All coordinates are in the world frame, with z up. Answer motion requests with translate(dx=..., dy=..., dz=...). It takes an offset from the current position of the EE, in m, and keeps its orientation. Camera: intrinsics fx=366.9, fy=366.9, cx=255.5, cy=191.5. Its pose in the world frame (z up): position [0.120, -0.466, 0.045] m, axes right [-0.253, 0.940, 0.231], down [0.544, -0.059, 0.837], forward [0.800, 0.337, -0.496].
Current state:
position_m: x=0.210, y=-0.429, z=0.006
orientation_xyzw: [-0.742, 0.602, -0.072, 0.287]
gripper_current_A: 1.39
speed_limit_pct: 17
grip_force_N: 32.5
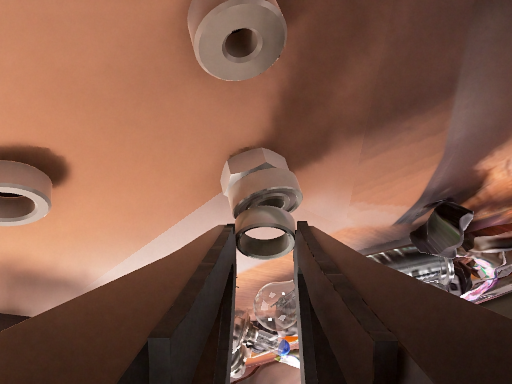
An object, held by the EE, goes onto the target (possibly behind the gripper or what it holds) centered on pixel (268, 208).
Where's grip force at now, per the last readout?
32.5 N
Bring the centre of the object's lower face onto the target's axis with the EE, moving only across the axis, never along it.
translate(dx=-0.002, dy=0.002, dz=0.000)
